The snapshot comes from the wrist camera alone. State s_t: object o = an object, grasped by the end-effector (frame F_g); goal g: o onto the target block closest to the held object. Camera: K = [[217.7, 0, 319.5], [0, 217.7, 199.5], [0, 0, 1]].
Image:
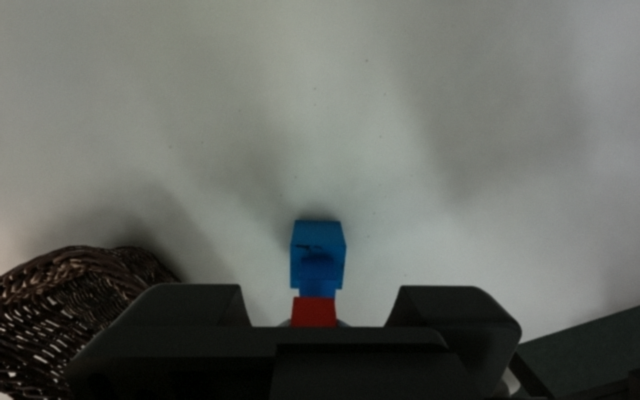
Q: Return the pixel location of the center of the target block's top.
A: (317, 294)
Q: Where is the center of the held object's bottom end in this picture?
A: (312, 313)
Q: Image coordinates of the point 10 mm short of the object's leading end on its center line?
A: (312, 324)
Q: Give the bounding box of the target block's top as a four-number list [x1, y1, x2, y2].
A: [298, 278, 336, 308]
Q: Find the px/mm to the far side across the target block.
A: 1.0
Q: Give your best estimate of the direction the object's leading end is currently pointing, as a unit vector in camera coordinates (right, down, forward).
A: [-0.03, -0.29, 0.96]
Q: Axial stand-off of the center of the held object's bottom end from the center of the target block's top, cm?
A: 1.8 cm
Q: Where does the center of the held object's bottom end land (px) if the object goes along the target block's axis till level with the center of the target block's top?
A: (313, 293)
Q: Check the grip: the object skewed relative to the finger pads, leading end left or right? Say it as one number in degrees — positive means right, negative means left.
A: 0
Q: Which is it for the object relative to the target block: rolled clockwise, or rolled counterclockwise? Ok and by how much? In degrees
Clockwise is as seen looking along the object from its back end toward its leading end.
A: clockwise, 2°
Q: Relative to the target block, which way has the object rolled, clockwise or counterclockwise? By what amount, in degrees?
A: clockwise, 2°
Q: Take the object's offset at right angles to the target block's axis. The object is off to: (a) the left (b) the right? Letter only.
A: a
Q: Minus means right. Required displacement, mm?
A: -3 mm
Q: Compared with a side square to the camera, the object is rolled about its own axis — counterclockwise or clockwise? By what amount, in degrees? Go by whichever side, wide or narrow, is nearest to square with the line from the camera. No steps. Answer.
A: clockwise, 3°
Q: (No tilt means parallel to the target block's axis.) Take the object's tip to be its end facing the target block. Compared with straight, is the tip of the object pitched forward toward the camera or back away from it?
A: The tip is pitched back away from the camera.
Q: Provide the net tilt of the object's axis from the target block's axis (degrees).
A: 4°
